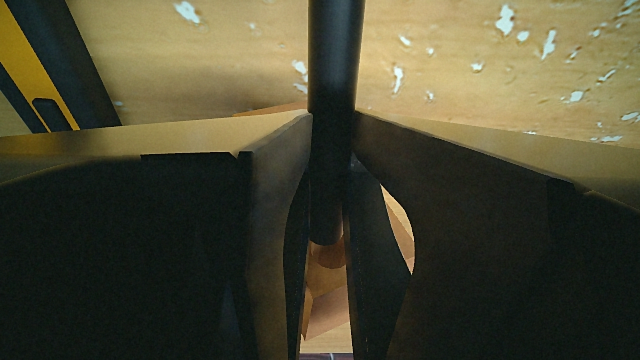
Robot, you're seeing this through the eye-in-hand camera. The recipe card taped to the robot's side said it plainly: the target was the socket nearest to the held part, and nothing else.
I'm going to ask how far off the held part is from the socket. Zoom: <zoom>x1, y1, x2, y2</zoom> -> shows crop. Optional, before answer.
<zoom>260, 100, 440, 280</zoom>
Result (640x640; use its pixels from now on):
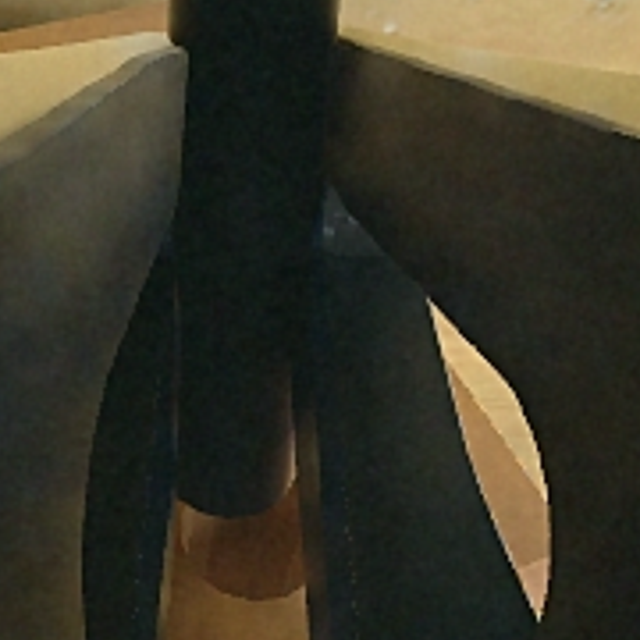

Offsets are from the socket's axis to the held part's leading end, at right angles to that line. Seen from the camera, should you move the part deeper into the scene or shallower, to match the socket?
Shallower

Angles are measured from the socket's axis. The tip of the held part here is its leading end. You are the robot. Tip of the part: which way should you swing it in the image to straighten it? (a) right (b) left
b

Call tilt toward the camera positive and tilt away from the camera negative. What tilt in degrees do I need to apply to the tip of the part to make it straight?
-12°

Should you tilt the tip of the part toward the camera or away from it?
away
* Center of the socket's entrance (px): [254, 532]
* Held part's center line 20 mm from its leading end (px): [238, 288]
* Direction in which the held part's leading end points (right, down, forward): [-0.03, 0.81, 0.59]
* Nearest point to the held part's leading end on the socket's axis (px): [262, 500]
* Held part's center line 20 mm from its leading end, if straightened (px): [256, 332]
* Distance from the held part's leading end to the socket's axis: 3 mm
